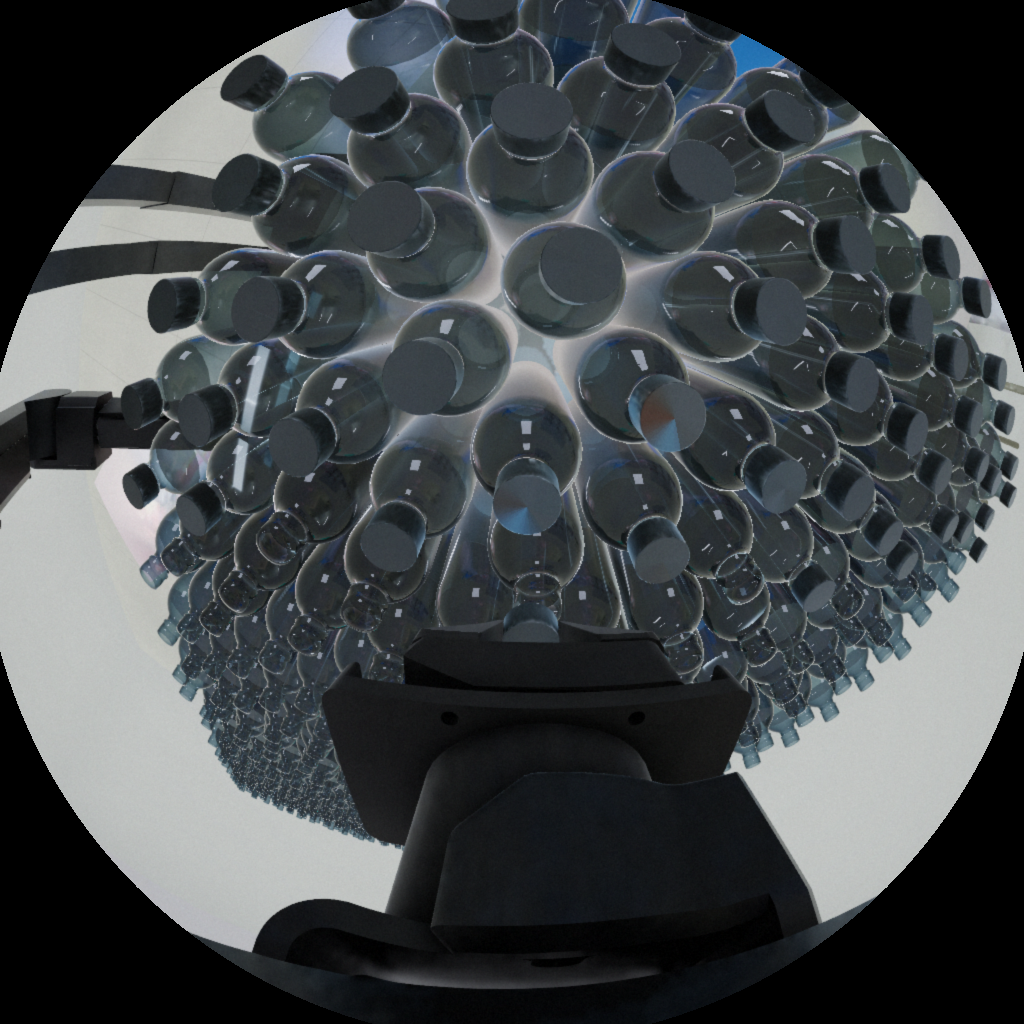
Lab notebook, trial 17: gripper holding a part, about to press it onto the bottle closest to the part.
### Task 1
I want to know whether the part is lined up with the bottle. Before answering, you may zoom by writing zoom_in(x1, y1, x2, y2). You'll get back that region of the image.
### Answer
zoom_in(490, 550, 600, 660)
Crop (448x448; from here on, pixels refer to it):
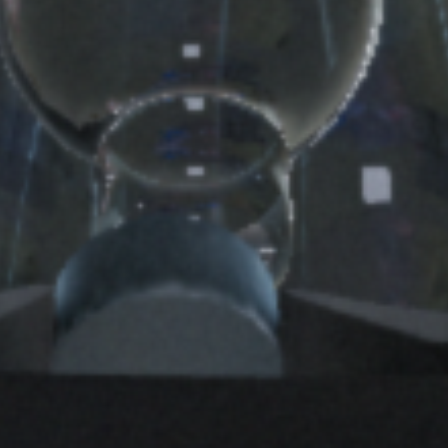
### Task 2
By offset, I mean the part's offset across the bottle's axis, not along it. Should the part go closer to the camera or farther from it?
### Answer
Closer
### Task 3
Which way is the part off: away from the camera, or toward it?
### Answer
away
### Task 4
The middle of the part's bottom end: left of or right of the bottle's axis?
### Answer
Left
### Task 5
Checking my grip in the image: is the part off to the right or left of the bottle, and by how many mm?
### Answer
Left, 3.9 mm
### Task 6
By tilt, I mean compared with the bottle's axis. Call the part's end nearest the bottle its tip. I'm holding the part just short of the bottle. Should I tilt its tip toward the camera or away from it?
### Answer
Toward the camera.
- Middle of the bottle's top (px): [195, 258]
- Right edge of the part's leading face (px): [275, 304]
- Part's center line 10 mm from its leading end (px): [165, 355]
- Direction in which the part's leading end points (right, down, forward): [0.03, -0.29, 0.96]
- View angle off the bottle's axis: 46 deg
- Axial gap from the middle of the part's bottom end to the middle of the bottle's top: 4.9 mm
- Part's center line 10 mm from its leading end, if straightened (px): [164, 369]
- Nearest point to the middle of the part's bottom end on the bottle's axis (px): [195, 287]
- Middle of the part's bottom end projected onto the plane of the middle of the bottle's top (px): [164, 280]
